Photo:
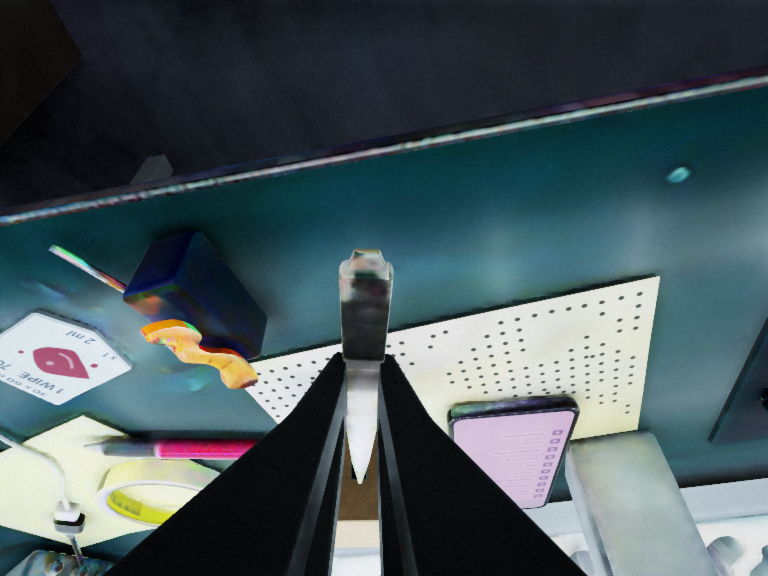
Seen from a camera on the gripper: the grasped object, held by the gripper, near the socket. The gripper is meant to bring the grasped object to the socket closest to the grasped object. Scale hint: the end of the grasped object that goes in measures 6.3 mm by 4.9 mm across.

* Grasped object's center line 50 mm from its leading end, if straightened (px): [363, 411]
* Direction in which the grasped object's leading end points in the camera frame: [-0.05, 0.59, 0.81]
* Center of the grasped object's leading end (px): [360, 475]
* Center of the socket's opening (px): [359, 470]

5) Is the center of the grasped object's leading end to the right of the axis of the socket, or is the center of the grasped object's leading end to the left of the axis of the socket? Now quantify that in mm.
Right, 0.4 mm

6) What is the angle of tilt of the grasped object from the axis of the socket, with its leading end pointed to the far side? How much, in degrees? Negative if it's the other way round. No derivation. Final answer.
9.4

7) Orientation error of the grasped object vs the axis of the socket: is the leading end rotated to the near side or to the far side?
Far side
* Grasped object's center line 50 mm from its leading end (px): [361, 434]
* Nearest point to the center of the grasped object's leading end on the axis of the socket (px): [359, 457]
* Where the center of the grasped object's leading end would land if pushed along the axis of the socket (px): [359, 487]
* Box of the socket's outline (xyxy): [351, 461, 367, 479]

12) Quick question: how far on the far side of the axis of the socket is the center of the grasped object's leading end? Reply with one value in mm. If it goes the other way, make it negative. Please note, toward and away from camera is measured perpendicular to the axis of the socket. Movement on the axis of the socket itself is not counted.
-7.6
